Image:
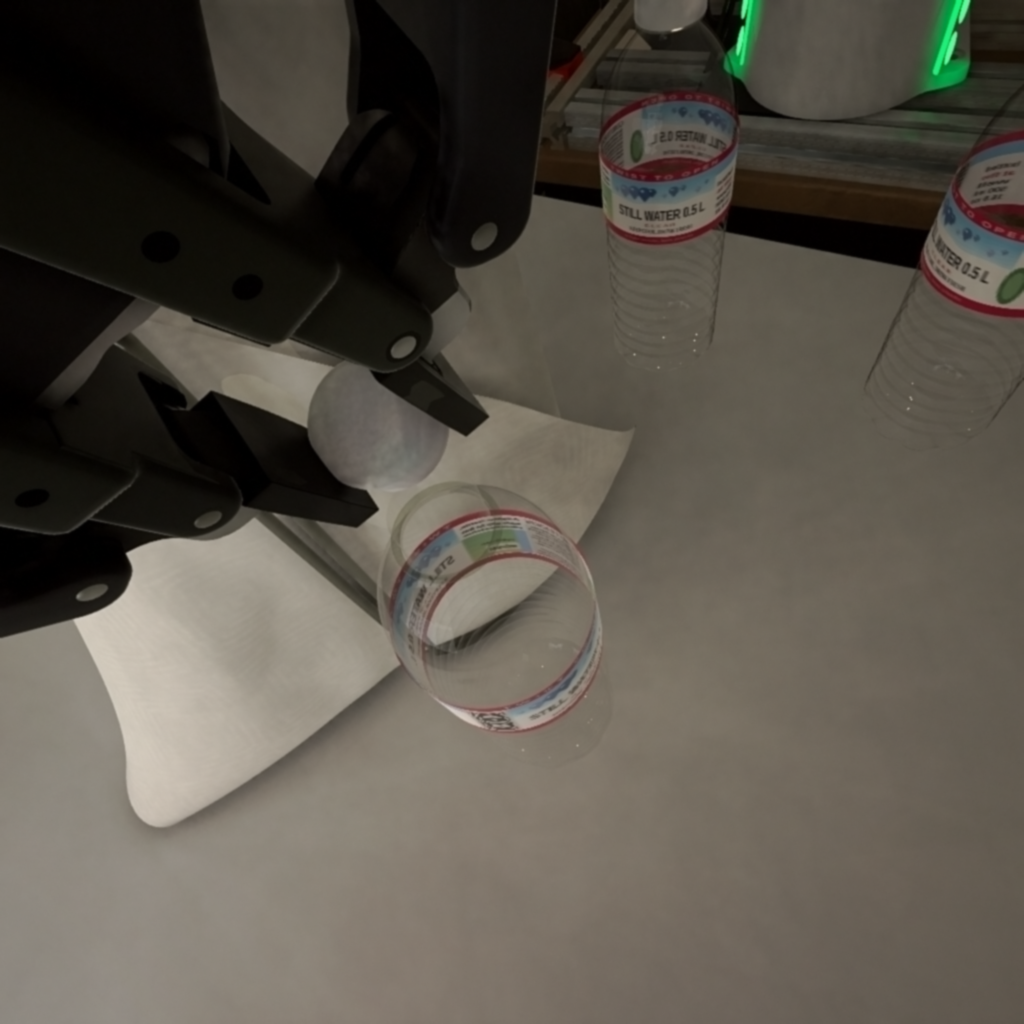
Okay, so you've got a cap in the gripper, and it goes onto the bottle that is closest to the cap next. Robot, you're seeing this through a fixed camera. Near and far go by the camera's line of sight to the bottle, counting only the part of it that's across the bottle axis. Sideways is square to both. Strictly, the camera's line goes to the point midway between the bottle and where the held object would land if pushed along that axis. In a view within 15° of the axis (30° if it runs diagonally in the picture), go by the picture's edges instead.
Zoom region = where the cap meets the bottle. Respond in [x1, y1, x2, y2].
[210, 330, 540, 660]
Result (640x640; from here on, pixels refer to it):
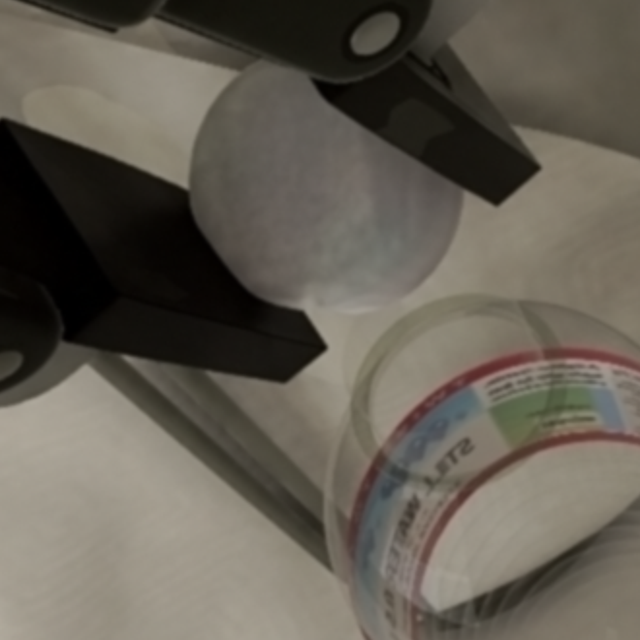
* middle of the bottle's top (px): (432, 346)
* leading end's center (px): (347, 190)
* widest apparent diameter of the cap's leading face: 250 px
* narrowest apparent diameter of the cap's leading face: 230 px
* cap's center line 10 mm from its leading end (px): (307, 177)
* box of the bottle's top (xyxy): [342, 266, 523, 432]
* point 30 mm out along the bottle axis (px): (338, 190)
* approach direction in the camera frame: [0.19, 0.49, 0.85]
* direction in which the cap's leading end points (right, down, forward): [0.23, 0.00, 0.97]
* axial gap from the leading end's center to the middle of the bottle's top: 13.8 mm
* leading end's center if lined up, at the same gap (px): (394, 282)
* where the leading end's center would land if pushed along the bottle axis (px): (387, 257)
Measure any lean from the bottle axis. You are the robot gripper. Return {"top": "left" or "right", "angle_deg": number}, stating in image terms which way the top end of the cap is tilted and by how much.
{"top": "left", "angle_deg": 17.1}
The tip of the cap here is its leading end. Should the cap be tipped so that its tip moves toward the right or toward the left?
Its tip should move toward the left.
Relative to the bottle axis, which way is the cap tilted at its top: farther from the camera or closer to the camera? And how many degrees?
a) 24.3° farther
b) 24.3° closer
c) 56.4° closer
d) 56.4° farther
b
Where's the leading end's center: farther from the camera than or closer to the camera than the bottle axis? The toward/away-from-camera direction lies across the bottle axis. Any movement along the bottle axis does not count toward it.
farther
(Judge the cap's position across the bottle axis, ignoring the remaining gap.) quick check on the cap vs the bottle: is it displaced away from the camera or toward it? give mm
away from the camera, 14.9 mm
